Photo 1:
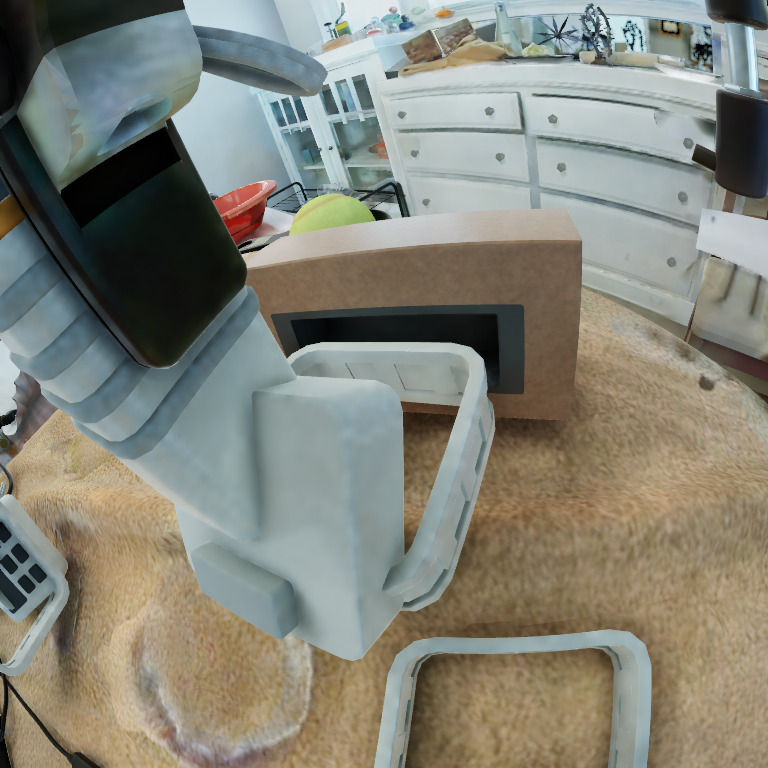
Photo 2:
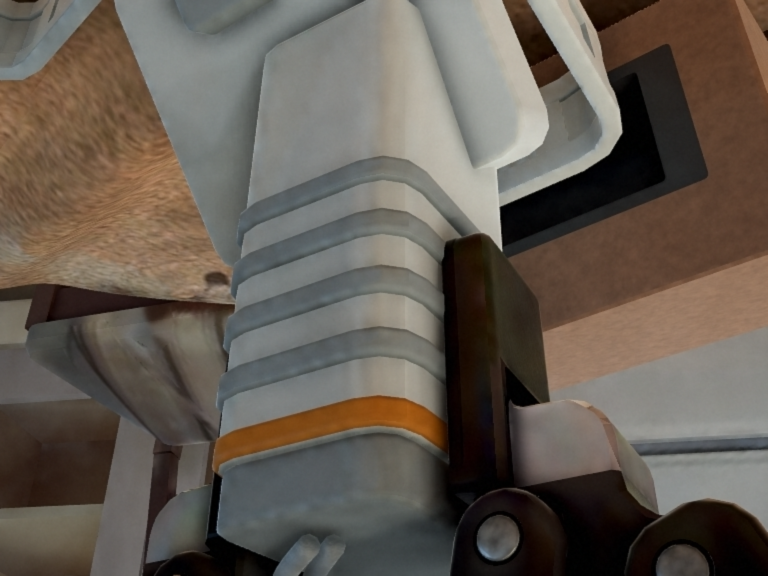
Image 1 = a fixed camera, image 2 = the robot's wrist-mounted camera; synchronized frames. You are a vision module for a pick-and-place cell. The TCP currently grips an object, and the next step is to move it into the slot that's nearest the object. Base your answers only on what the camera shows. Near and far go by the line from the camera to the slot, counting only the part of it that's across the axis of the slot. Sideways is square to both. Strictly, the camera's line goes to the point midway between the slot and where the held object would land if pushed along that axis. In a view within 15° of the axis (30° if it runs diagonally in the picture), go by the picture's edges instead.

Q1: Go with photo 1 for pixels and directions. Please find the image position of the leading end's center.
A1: (393, 368)

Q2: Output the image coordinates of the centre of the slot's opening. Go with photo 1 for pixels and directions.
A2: (390, 350)

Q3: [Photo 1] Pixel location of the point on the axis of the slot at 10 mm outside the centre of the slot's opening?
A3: (381, 366)

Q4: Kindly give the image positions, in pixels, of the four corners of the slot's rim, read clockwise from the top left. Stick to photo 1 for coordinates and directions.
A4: (289, 320), (496, 313), (500, 386), (311, 379)

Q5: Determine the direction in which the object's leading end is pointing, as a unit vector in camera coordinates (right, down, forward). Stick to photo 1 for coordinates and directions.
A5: [0.36, -0.74, 0.57]

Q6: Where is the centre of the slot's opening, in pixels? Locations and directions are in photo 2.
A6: (500, 191)

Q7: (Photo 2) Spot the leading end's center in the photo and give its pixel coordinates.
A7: (479, 172)

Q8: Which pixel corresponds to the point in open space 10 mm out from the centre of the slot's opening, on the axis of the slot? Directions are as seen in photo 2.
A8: (478, 176)

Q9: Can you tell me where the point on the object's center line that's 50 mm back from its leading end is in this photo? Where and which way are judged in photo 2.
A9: (368, 37)

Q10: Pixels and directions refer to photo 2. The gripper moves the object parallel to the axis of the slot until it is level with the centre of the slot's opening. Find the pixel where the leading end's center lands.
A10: (490, 179)

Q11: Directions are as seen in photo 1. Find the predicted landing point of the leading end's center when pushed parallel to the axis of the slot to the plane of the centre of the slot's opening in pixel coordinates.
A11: (397, 360)

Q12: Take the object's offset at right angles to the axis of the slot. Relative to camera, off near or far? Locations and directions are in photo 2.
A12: Far

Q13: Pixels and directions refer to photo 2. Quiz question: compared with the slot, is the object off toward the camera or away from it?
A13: Away from it

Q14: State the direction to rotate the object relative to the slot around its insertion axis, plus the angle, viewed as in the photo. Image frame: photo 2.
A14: clockwise, 4°

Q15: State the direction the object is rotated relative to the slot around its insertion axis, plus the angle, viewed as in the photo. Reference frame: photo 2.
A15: counterclockwise, 4°

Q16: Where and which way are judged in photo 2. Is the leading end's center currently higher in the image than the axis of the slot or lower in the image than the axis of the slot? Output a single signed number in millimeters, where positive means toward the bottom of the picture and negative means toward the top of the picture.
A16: -0.9

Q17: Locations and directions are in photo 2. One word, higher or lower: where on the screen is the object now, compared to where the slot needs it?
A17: higher

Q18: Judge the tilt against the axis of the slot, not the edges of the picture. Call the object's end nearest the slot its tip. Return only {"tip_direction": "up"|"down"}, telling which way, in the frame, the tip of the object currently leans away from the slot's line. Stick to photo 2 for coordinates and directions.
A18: {"tip_direction": "down"}

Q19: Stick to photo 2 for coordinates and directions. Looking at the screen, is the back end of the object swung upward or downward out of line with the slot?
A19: upward

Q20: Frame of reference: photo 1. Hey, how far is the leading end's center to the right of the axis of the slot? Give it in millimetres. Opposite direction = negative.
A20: 4.0

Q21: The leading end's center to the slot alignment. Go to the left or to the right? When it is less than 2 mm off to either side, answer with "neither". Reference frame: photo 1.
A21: Left
